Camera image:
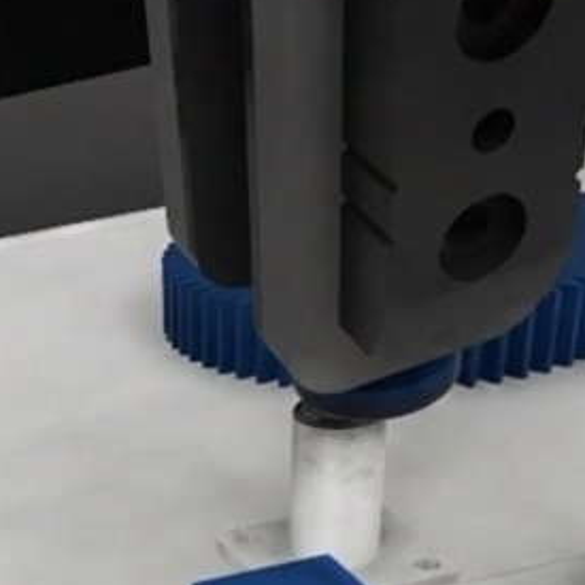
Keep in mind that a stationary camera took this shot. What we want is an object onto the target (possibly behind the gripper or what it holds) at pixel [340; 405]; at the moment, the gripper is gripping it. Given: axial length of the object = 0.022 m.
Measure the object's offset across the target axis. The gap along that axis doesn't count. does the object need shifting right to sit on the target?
no
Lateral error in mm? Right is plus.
3 mm
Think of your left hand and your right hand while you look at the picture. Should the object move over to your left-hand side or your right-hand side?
It should move over to the left-hand side.
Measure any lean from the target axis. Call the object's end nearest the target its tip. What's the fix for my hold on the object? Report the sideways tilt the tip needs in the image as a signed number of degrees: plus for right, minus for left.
-2°
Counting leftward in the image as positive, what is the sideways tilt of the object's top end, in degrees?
2°
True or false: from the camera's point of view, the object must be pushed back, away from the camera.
False
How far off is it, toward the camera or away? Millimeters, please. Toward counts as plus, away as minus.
-2 mm
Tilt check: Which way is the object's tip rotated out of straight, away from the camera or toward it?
The tip is rotated 15° away from the camera.
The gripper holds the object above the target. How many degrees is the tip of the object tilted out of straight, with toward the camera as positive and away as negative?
-15°
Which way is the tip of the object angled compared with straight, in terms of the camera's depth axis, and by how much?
Away from the camera, 15°
